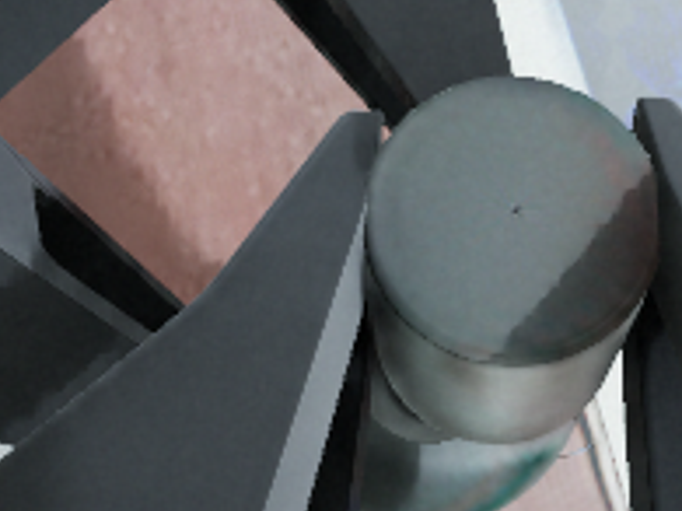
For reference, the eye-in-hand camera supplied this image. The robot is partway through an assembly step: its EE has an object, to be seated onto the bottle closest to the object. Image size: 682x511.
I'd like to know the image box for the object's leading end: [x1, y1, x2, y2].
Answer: [374, 205, 618, 445]
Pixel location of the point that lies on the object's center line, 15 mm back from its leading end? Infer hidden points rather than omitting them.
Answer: (505, 268)
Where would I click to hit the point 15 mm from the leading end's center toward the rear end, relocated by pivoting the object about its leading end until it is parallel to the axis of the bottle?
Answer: (507, 324)
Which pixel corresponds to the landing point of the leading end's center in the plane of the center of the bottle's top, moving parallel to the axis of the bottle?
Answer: (494, 320)
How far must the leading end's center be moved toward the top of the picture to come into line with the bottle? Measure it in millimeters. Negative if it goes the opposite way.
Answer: -4.5
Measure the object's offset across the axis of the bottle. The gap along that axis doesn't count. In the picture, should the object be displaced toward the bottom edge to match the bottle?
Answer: Yes
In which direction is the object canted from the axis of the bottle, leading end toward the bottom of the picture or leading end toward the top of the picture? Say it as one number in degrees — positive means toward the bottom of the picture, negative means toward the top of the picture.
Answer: 16
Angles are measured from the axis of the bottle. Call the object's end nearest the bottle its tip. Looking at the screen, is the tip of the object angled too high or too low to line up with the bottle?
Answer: Too low
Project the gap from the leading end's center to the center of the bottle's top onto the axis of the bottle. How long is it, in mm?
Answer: Can't tell exactly when looking along the axis: roughly 3 to 17 mm. A look from the side would settle it.
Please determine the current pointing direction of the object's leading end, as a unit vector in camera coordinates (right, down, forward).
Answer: [-0.07, 0.45, 0.89]
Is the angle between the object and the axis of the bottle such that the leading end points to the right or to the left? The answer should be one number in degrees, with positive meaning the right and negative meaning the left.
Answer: 1
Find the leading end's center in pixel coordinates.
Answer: (497, 321)
